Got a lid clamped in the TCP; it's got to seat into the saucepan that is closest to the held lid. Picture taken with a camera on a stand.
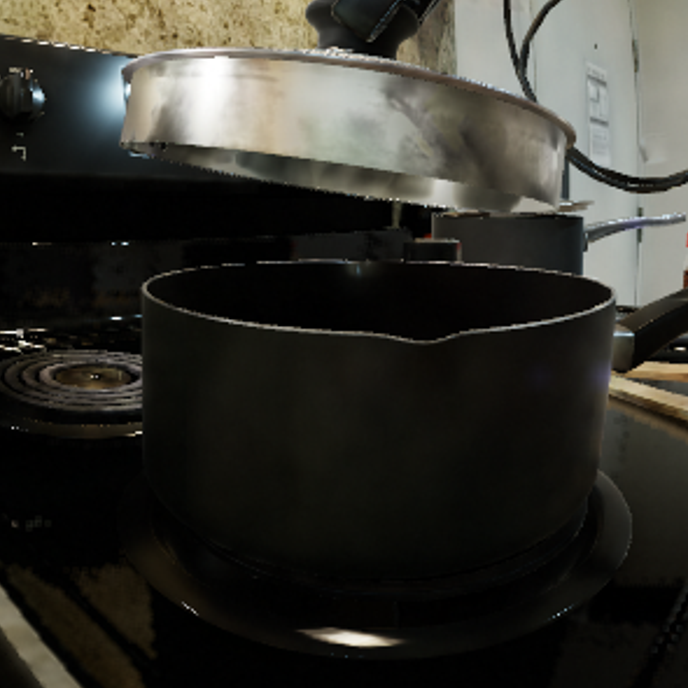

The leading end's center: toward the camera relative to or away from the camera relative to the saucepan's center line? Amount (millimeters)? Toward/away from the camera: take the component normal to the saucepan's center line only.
Unclear from this view: probably between 4.0 mm toward and 26.0 mm away. A closer look or another angle would help.

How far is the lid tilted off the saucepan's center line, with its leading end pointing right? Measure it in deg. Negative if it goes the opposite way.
-8.0

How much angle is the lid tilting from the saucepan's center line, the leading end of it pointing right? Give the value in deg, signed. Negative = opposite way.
-8.0

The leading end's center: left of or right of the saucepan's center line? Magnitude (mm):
Left, 20.0 mm

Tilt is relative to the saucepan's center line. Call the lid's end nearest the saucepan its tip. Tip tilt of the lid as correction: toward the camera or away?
As correction, the tip should be tilted 2.9° away from the camera.

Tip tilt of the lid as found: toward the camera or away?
As found, the tip is tilted 2.9° toward the camera.

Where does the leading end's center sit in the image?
[338, 183]

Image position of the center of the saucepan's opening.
[381, 287]

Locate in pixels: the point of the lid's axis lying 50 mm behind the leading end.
[354, 76]

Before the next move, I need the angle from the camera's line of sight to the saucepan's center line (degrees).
81.8°

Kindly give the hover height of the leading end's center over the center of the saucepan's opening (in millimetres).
45.7 mm

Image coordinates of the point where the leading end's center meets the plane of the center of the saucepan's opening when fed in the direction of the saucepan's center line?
[336, 284]
